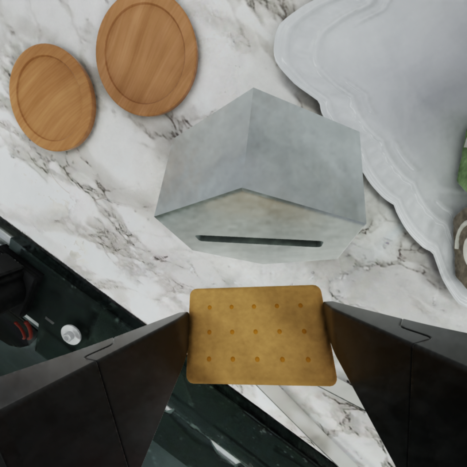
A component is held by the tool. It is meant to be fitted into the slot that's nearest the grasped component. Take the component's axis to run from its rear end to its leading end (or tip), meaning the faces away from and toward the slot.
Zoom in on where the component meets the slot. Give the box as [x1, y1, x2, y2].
[120, 200, 350, 430]
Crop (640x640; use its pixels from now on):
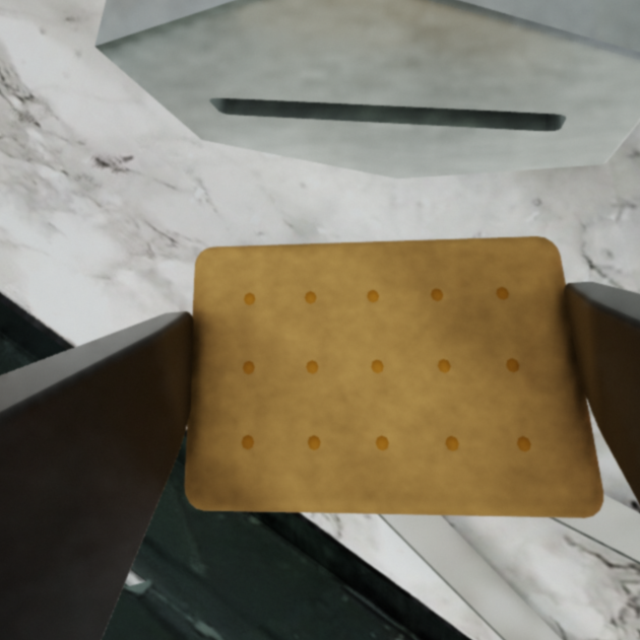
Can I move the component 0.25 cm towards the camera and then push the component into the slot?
No. Tilt the component's rear end 6.8° left and 4.6° away from the camera, pivoting on its leading end. Then make that move, and slide it straight in.
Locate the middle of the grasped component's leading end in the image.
[371, 244]
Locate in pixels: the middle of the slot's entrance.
[379, 114]
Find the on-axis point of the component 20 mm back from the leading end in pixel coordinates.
[375, 377]
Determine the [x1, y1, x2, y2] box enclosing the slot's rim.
[205, 97, 568, 132]
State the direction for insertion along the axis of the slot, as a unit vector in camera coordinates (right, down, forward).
[0.11, -0.94, 0.34]
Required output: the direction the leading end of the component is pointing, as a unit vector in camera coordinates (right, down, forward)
[0.00, -0.91, 0.42]
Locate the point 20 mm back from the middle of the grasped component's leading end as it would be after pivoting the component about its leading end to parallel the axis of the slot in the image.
[360, 376]
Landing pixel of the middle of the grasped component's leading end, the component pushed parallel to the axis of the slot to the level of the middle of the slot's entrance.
[381, 119]
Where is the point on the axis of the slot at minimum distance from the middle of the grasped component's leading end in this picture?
[368, 242]
